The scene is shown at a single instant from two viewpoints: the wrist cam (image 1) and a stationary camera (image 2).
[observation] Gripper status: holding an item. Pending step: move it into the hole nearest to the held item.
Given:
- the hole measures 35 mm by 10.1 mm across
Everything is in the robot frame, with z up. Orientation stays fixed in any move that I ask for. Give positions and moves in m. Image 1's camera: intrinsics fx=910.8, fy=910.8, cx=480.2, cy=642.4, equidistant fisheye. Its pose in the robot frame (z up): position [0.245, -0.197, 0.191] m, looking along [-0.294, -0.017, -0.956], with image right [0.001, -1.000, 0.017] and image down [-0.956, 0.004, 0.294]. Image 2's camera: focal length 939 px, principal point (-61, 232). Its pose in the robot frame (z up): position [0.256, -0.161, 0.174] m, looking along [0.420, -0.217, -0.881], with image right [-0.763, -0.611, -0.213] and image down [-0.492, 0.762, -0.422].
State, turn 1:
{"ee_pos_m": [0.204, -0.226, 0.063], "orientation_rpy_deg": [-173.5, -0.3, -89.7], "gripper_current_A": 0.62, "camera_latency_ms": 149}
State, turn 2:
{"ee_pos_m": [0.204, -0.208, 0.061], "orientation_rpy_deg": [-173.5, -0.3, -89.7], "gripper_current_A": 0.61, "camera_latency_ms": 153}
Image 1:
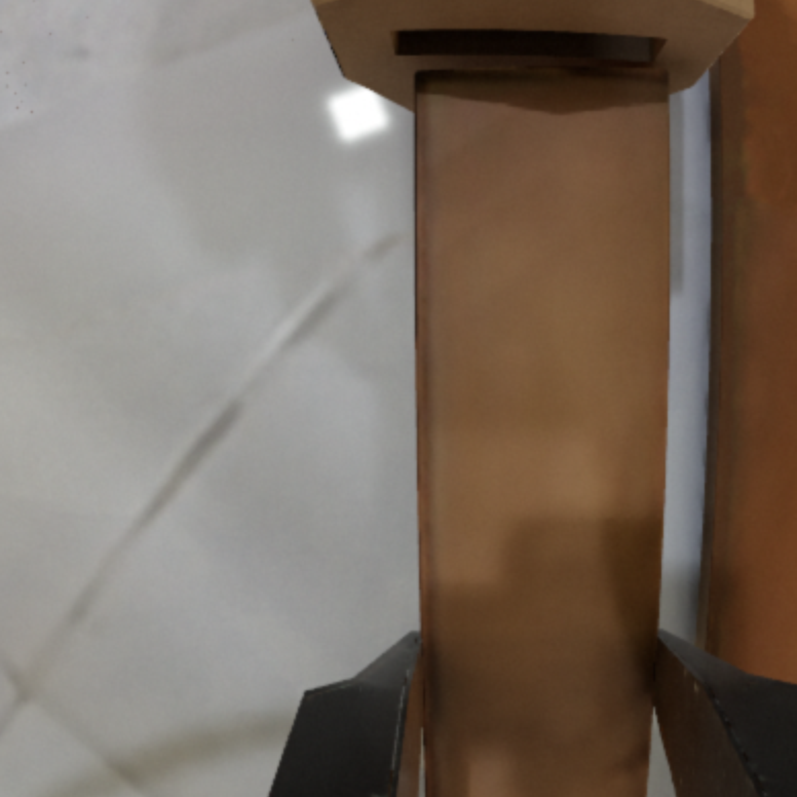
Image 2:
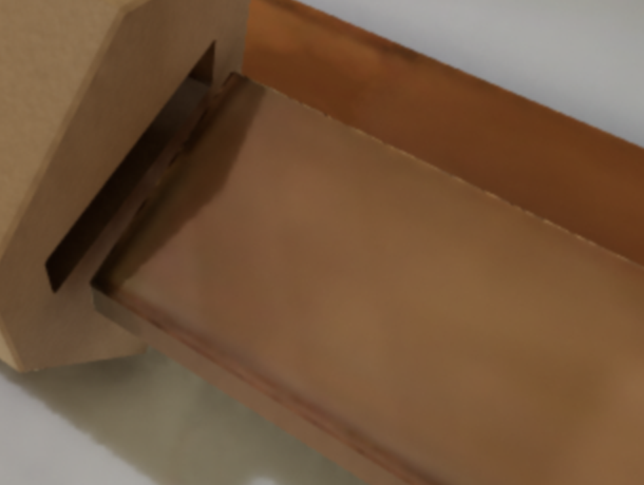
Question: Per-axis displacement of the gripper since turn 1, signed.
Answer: [0.000, 0.018, -0.002]

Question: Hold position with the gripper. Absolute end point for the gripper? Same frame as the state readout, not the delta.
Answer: [0.204, -0.208, 0.061]

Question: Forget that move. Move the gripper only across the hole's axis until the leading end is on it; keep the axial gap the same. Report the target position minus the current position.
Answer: [0.000, 0.002, 0.006]
